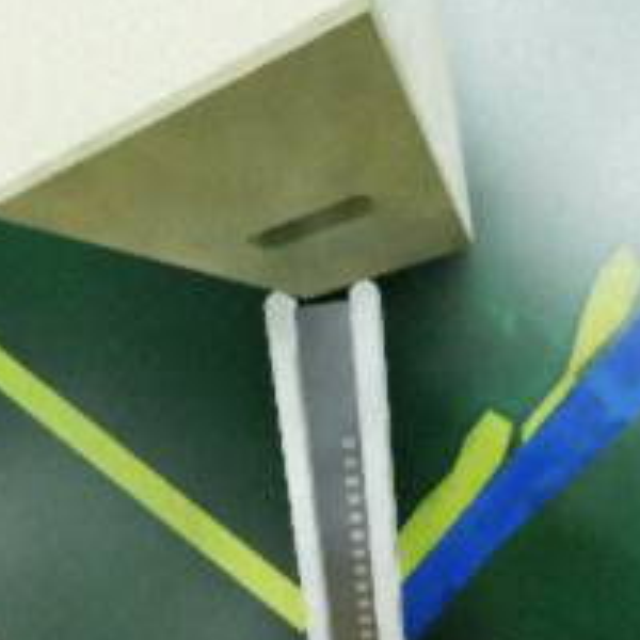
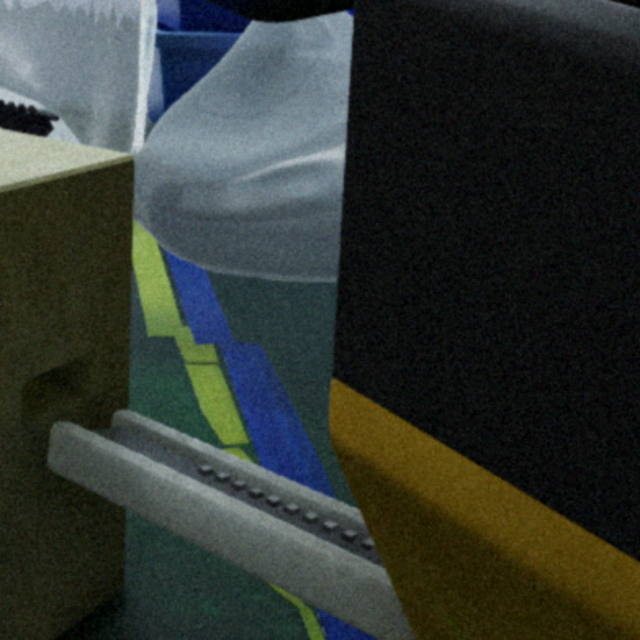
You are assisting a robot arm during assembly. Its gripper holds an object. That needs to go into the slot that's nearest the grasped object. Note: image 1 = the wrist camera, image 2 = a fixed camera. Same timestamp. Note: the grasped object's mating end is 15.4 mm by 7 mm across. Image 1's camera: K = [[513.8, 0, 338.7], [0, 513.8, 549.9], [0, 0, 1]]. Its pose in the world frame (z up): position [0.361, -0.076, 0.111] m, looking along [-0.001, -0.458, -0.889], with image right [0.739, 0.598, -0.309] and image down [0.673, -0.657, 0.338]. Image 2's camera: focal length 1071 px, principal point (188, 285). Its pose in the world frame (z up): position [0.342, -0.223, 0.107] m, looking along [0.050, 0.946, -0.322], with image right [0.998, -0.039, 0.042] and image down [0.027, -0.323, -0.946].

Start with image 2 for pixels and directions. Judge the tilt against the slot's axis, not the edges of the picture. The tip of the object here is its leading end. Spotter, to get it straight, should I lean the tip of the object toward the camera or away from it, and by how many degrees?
Toward the camera, 7°
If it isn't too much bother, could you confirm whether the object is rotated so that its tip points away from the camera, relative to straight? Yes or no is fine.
Yes
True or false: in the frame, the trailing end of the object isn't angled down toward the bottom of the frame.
False
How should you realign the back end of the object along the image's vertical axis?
Tilt it up
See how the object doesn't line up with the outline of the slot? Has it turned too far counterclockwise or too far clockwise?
clockwise
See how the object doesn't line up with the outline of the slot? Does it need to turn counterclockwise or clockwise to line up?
counterclockwise
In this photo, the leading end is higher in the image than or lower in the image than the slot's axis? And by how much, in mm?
lower, 4.9 mm
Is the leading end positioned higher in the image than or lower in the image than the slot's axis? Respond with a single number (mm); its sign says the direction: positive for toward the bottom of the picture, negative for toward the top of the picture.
4.9
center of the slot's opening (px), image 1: (311, 224)
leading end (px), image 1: (321, 289)
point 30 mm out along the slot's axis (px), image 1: (362, 463)
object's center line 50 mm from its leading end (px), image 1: (355, 621)
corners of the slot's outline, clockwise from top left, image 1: (241, 239), (364, 192), (381, 209), (268, 251)
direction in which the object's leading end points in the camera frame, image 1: [-0.10, -0.95, -0.31]
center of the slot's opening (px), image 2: (60, 389)
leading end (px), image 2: (85, 436)
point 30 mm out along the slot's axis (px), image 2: (234, 452)
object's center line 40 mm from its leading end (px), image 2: (316, 545)
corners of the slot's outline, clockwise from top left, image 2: (21, 382), (96, 348), (96, 396), (21, 433)
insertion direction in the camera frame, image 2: [-0.82, -0.22, 0.54]
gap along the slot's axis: 6.4 mm
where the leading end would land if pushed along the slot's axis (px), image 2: (51, 423)
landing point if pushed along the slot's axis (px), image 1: (310, 237)
